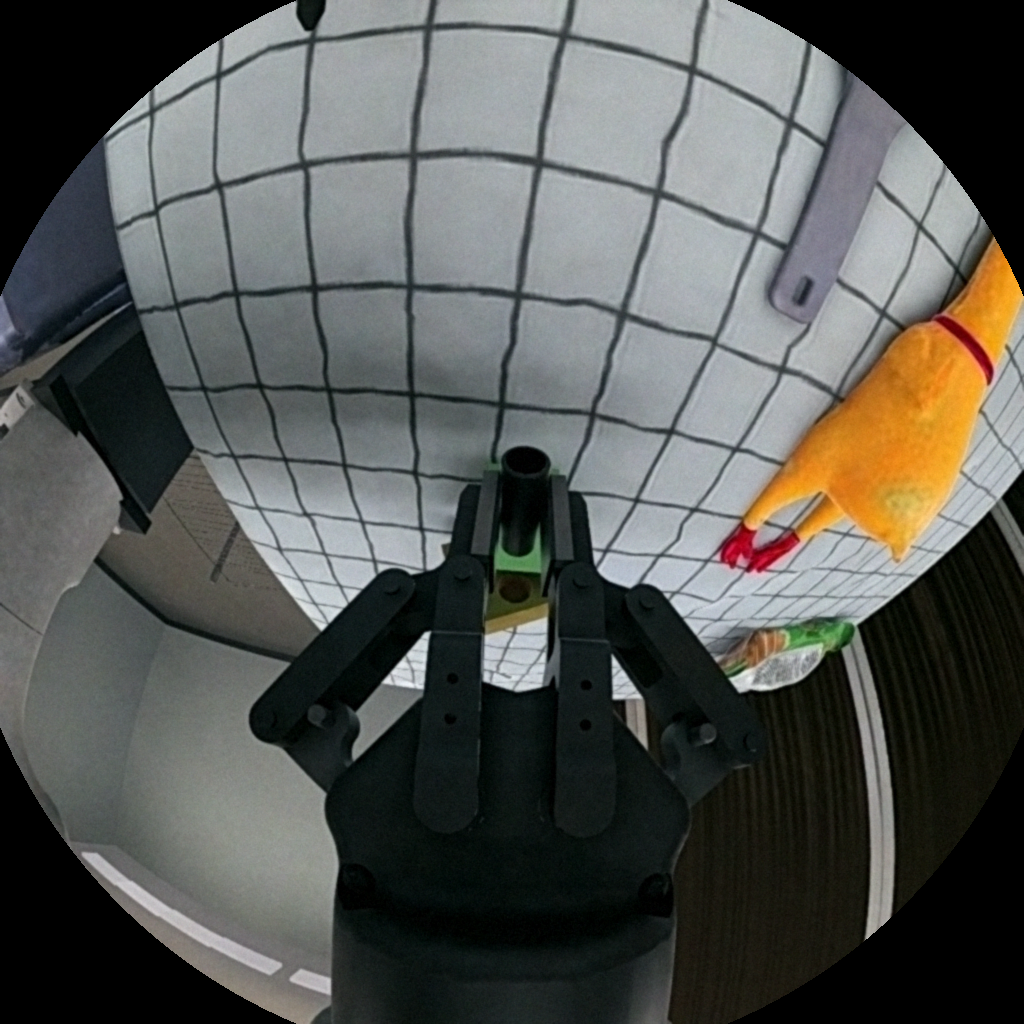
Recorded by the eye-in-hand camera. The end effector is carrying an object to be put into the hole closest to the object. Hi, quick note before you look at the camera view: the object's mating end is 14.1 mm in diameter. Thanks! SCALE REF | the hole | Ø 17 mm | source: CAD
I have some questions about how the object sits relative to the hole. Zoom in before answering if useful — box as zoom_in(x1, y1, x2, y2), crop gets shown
zoom_in(370, 460, 590, 680)
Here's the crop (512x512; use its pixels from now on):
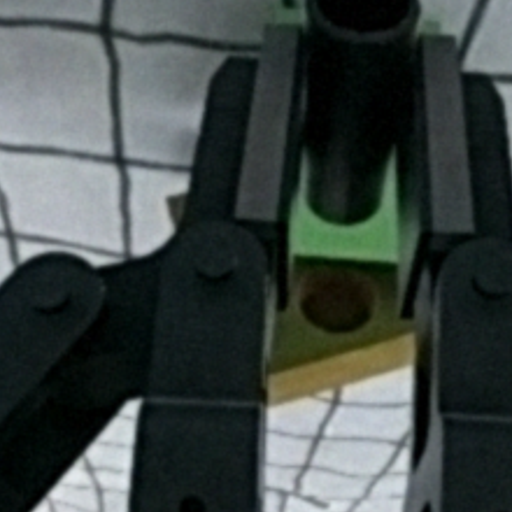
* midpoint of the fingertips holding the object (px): (354, 103)
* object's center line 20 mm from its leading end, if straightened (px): (352, 120)
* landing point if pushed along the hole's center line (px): (328, 315)
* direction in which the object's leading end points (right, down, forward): [-0.05, 0.67, 0.74]

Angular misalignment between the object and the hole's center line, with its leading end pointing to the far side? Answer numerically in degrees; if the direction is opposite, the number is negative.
-2
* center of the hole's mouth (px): (337, 298)

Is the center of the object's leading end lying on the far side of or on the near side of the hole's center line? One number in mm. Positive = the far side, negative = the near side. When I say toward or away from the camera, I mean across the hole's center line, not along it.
-4.5
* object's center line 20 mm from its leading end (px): (351, 117)
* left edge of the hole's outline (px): (298, 292)

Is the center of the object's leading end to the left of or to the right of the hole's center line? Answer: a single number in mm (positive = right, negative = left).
-1.4
